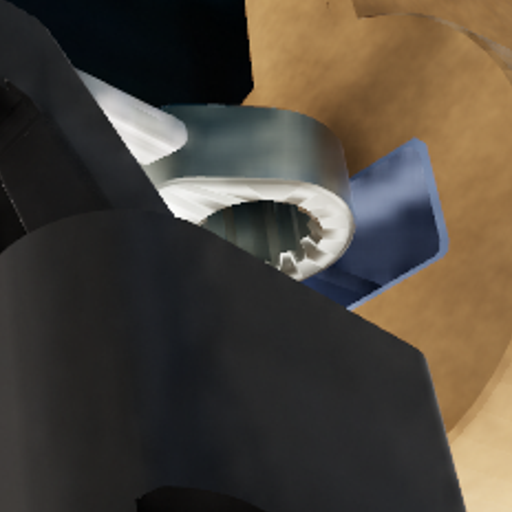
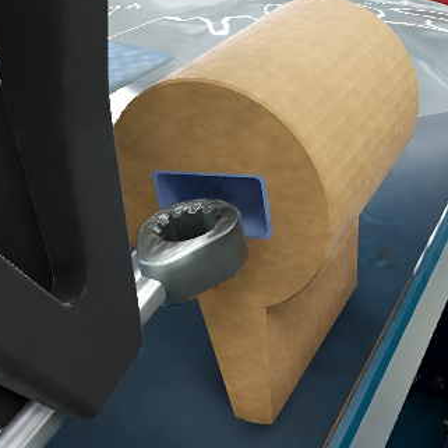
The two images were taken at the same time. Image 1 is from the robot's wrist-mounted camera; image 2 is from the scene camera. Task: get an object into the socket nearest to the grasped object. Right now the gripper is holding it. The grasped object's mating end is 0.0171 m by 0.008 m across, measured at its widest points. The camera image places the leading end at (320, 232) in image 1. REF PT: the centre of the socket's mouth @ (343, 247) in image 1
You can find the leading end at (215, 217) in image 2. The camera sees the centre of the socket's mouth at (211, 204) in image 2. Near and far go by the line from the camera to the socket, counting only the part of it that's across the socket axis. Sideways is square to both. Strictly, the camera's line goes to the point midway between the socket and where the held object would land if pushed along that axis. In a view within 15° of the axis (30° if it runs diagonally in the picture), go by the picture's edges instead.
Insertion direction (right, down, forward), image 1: [0.77, 0.35, 0.53]
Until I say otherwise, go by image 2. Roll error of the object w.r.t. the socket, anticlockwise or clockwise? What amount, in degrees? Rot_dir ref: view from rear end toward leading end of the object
2° anticlockwise
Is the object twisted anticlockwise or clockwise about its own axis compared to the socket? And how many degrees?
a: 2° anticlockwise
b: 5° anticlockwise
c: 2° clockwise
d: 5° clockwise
a
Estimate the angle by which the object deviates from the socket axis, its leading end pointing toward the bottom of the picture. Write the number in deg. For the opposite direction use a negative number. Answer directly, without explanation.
-3
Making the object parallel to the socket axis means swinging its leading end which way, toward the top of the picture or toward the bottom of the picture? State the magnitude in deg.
3° down
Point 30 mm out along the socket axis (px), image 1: (82, 146)
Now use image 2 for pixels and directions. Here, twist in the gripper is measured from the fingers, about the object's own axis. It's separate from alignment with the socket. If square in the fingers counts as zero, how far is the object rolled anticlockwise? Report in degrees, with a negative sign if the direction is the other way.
-8
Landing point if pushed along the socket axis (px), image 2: (219, 214)
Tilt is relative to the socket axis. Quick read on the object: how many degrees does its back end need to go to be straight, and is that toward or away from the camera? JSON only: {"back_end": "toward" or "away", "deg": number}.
{"back_end": "toward", "deg": 2}
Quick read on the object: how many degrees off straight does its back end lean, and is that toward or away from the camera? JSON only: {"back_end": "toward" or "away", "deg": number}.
{"back_end": "away", "deg": 2}
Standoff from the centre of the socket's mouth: 1 mm
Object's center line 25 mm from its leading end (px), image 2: (141, 305)
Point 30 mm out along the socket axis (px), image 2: (113, 298)
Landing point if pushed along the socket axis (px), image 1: (330, 236)
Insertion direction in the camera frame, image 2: [0.42, -0.53, 0.74]
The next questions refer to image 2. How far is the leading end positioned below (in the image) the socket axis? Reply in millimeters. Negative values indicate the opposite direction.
2
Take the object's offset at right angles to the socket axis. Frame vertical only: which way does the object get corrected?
Toward the top
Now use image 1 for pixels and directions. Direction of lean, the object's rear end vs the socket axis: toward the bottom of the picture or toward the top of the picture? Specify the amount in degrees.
3° up
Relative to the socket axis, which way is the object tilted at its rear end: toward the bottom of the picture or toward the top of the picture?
Up
